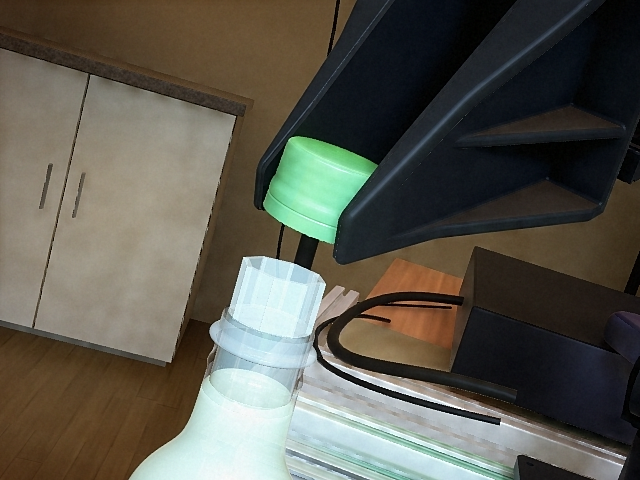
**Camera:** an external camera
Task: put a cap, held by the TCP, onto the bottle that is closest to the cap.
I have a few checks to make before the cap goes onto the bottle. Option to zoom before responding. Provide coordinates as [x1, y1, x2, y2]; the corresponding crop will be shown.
[180, 100, 410, 330]
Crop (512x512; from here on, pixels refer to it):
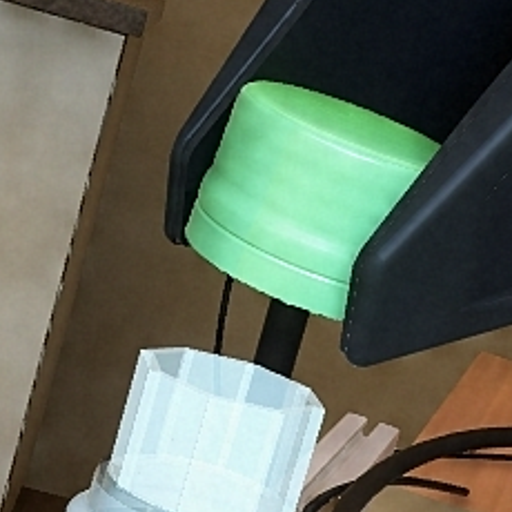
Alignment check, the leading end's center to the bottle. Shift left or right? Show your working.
Leading end at [301, 273], bottle at [232, 379]
Gap along the axis ≈ 13.2 mm
Pushed straight on, it lands at [266, 392]
Its miss has a component of 36.5 px right
Scale that way ≈ 9.49 px/mm
Offset = 36.5 / 9.49 = 3.8 mm
Answer: left
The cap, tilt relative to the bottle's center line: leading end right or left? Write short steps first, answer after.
Leading end at [301, 273]
10 mm back along its center line: [335, 184]
If it were straight, that would be at [328, 180]
The difference has a component of 8.3 px right
At about 9.78 px/mm, that's 8.3 / 9.78 = 0.8 mm
Its top leans asin(0.8 / 10) = 5° that way, so its leading end points left
Answer: left
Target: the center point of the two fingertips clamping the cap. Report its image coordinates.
[268, 254]
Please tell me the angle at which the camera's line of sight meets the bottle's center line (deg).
77
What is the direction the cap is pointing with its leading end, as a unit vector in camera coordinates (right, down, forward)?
[-0.35, 0.89, 0.28]
